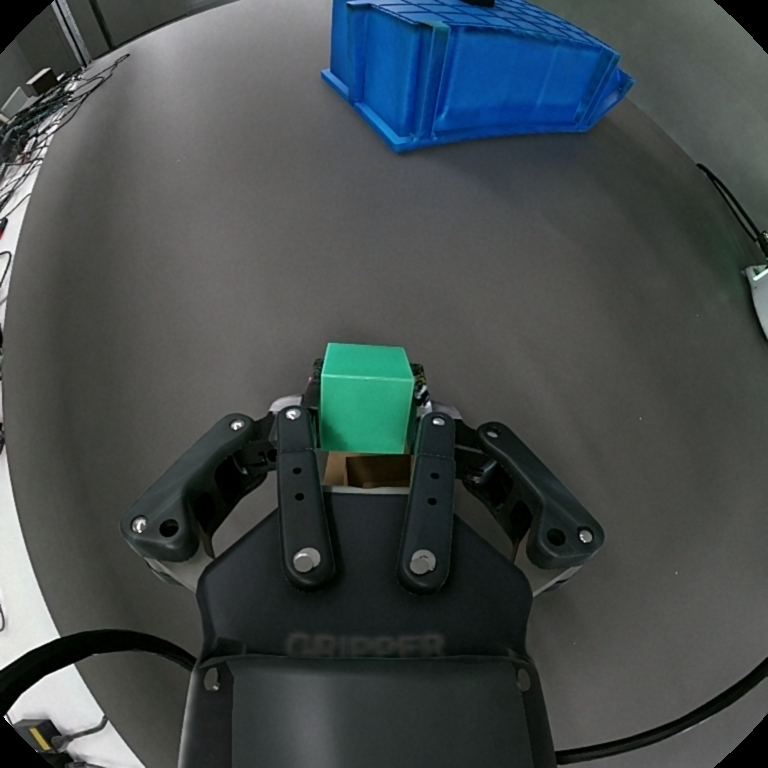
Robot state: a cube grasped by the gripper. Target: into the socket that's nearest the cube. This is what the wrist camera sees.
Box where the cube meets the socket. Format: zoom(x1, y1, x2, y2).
zoom(250, 300, 480, 530)
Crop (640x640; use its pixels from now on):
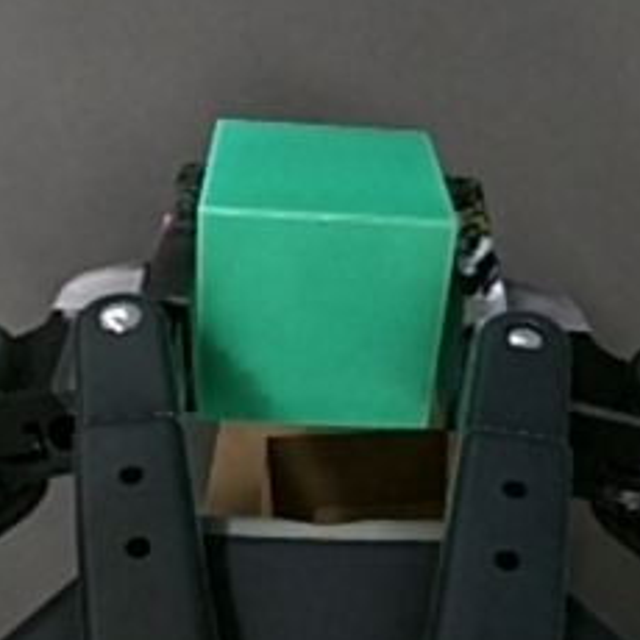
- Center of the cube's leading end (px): (310, 361)
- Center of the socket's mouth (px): (361, 477)
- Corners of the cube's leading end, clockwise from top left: (212, 302), (404, 312), (427, 430), (195, 420)
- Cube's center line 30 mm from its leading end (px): (323, 195)
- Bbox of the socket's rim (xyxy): [258, 427, 475, 535]
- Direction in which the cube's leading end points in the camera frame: [-0.10, 0.89, 0.44]
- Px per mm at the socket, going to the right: 5.6
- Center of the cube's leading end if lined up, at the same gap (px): (357, 348)
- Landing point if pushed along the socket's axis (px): (317, 493)
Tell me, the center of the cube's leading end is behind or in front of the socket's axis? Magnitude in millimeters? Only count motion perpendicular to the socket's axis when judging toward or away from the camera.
In front, 4.8 mm
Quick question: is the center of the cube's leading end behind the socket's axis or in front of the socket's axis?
In front
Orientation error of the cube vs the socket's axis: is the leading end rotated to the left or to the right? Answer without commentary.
Left
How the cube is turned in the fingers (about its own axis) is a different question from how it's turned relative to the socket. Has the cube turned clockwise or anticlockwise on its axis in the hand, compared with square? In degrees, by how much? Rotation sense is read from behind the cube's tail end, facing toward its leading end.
Anticlockwise, 2 degrees
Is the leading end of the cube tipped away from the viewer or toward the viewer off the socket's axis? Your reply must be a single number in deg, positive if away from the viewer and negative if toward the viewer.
11
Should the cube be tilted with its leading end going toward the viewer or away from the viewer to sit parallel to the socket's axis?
Toward
